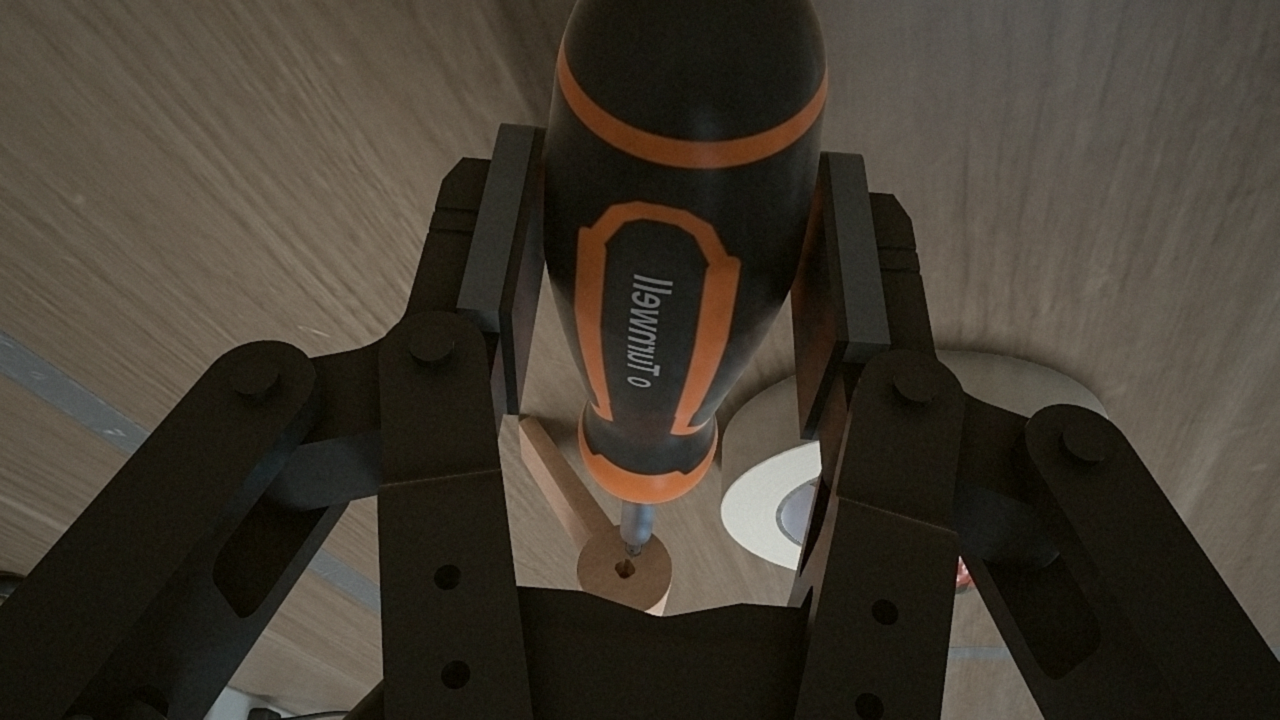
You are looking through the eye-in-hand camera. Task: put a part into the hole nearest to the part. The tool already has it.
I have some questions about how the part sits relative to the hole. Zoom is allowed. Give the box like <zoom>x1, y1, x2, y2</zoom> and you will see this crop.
<zoom>590, 490, 690, 590</zoom>
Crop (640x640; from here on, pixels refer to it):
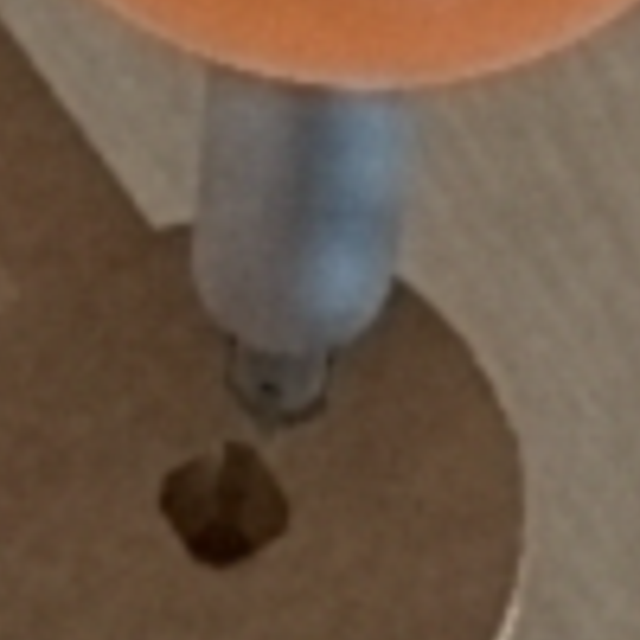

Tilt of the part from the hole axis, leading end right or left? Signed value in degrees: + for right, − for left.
1

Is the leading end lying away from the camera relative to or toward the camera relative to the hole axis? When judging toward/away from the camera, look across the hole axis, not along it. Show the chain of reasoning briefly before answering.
Leading end at (273,420), hole at (224,504)
Gap along the axis ≈ 6.8 mm
Pushed straight in, it lands at (264,474)
Its miss has a component of 36.1 px away from the camera
Scale that way ≈ 21.34 px/mm
Offset = 36.1 / 21.34 = 1.7 mm
Answer: Away

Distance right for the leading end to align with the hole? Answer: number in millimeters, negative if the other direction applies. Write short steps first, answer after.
Leading end at (273,420), hole at (224,504)
Gap along the axis ≈ 6.8 mm
Pushed straight in, it lands at (264,474)
Its miss has a component of 34.7 px right
Scale that way ≈ 22.2 px/mm
Offset = 34.7 / 22.2 = 1.6 mm
Answer: -1.6
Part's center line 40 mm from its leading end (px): (318,67)
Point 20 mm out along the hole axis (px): (248,341)
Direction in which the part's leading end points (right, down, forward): [-0.05, 0.52, 0.86]
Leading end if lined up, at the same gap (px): (232,451)
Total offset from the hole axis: 2.3 mm
